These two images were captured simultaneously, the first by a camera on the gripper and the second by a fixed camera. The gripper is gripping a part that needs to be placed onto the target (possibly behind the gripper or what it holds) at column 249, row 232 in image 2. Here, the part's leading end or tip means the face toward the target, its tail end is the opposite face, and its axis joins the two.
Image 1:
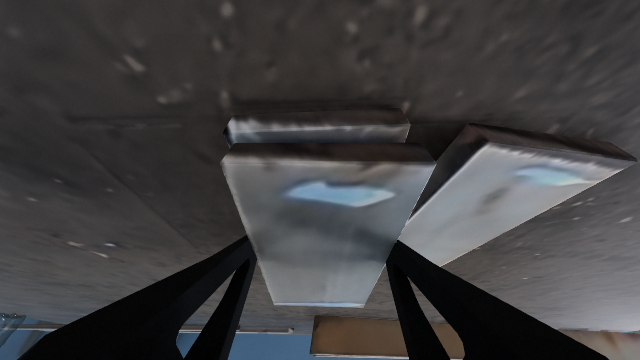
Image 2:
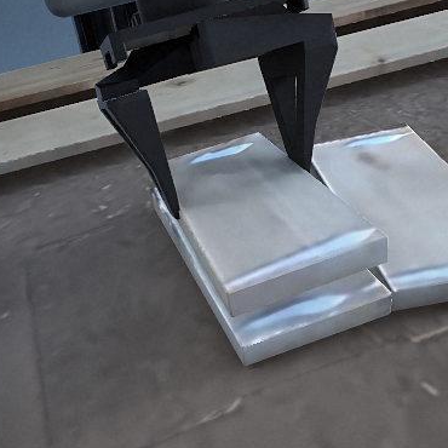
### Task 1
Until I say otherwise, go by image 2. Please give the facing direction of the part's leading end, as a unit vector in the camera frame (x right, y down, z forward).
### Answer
[0.20, 0.84, 0.50]
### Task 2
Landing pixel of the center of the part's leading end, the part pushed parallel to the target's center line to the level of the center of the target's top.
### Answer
[251, 233]
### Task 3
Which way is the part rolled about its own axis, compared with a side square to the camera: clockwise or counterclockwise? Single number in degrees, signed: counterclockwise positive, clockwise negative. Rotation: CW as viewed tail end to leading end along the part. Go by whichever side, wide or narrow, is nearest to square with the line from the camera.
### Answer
17
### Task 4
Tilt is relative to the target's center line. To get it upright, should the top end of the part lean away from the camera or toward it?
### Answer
toward
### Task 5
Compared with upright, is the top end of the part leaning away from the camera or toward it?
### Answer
away
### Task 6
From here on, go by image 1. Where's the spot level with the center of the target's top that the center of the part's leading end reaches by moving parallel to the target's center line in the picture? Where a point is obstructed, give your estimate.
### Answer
[320, 226]
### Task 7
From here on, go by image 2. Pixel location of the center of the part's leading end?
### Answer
[249, 216]
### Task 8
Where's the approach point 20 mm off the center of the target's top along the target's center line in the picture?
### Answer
[246, 204]
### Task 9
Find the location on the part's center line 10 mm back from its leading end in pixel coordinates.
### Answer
[247, 200]
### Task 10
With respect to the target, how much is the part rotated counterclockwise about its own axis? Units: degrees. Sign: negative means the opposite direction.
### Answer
-3
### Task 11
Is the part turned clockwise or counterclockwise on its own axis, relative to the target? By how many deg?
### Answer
Clockwise, 3°
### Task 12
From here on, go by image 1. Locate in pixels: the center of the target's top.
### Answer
[319, 225]
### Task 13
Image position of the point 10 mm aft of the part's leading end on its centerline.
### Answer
[320, 257]
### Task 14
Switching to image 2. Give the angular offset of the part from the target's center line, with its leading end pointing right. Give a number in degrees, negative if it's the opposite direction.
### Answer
3
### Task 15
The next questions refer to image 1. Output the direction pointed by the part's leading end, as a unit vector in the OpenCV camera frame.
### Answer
[0.03, -0.65, 0.76]
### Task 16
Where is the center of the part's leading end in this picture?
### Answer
[320, 243]
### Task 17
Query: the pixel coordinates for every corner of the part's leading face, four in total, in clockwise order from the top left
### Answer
[228, 137], [422, 143], [361, 290], [276, 287]
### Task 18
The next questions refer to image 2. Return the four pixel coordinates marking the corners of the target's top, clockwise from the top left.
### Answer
[146, 188], [252, 154], [393, 292], [244, 351]
